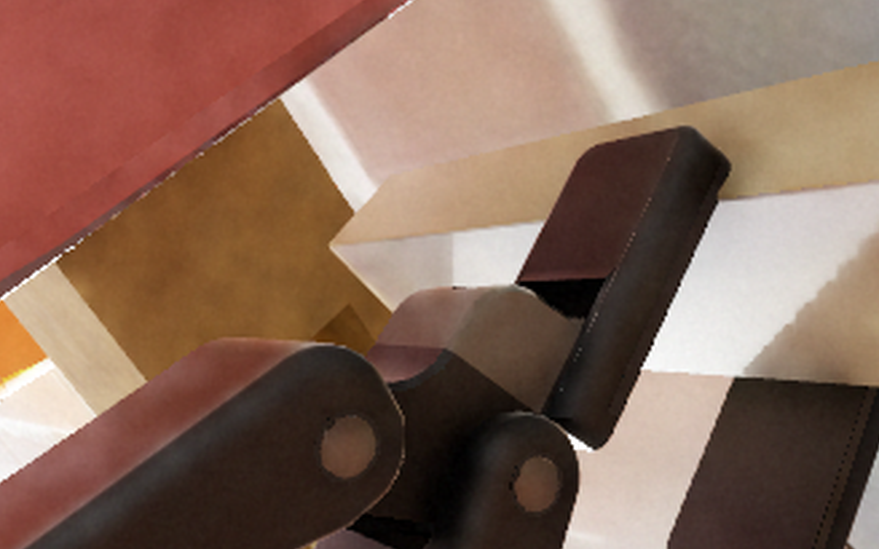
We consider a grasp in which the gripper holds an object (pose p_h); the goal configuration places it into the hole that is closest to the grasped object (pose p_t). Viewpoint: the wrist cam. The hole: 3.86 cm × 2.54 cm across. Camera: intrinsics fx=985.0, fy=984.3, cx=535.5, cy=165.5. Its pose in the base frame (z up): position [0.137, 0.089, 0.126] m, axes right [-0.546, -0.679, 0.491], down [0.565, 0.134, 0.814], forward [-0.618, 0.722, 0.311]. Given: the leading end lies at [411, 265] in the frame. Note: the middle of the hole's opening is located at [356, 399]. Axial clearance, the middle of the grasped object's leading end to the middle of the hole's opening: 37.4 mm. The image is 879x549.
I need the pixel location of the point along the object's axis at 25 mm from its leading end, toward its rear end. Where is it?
[474, 261]

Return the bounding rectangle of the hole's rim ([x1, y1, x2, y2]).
[273, 302, 430, 498]

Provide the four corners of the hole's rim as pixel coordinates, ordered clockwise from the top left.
[273, 373], [349, 302], [430, 422], [363, 498]

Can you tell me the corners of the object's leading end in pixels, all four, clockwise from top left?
[388, 175], [487, 283], [433, 354], [326, 245]

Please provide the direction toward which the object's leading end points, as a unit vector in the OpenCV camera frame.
[-0.58, 0.11, 0.81]

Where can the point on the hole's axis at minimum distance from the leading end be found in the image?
[452, 406]

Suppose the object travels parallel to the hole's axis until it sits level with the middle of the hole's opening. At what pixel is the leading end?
[318, 275]

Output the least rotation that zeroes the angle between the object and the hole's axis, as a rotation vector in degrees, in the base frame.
[-3, 0, -7]

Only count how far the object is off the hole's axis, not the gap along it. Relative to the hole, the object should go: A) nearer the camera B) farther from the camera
B

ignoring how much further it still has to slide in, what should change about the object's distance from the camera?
make it farther

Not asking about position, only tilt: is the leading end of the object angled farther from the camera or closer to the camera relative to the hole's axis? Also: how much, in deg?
7° farther

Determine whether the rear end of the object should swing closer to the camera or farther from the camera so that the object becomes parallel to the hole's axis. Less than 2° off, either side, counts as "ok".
farther

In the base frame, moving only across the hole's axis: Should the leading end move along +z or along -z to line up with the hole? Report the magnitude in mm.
29 mm +z

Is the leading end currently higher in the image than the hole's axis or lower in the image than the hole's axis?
higher

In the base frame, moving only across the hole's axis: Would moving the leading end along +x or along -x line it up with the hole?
+x

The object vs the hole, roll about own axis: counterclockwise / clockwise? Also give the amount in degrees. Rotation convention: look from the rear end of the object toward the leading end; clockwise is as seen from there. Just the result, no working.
9° counterclockwise

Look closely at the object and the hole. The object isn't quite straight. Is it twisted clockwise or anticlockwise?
anticlockwise

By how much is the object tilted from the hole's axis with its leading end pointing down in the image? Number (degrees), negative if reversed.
-2

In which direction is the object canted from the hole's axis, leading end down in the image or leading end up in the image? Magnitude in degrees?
2° up
